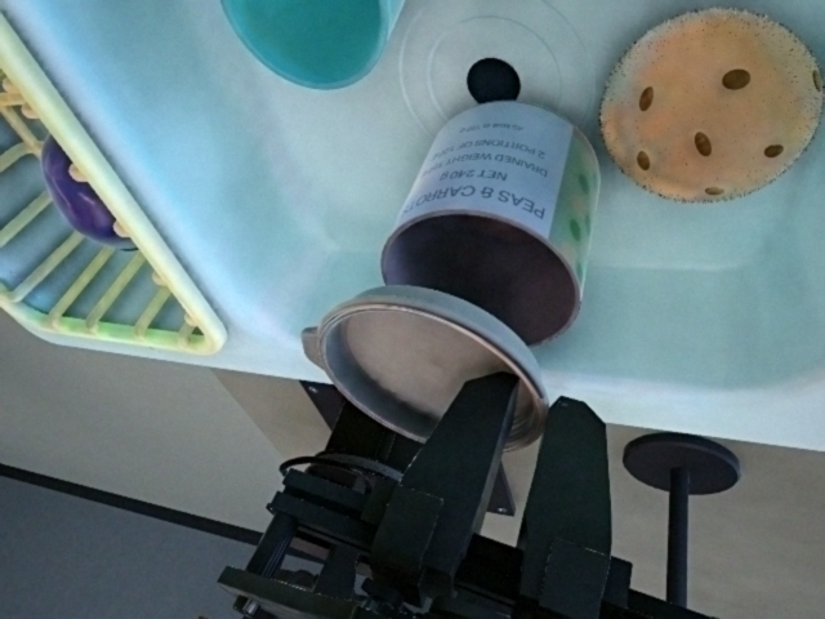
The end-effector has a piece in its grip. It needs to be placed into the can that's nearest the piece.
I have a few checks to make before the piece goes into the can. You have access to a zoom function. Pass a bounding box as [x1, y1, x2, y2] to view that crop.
[290, 150, 690, 550]
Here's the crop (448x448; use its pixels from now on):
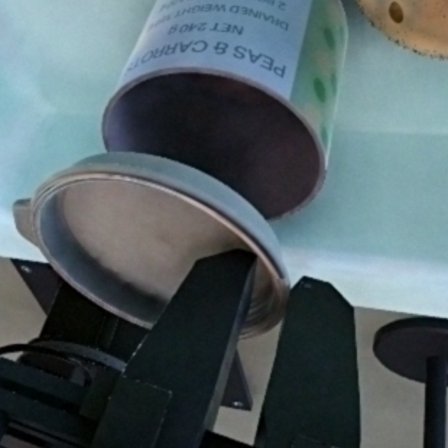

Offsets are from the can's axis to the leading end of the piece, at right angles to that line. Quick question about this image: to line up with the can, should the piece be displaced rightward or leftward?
It should be displaced rightward.

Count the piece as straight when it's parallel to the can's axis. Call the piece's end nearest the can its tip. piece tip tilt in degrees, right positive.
4

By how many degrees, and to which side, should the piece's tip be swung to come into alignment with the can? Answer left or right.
4 degrees, left

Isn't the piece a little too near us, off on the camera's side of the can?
Yes

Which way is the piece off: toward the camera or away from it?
Toward the camera, 3 mm.

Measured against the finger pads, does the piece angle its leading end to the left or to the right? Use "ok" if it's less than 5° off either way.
ok

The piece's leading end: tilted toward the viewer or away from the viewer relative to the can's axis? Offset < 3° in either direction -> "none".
none
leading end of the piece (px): (164, 237)
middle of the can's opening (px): (208, 156)
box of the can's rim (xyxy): [107, 72, 319, 221]
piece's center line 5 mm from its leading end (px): (157, 253)
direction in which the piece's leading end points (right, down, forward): [0.36, -0.72, 0.59]
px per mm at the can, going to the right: 3.6
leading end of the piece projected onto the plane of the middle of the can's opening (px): (195, 144)
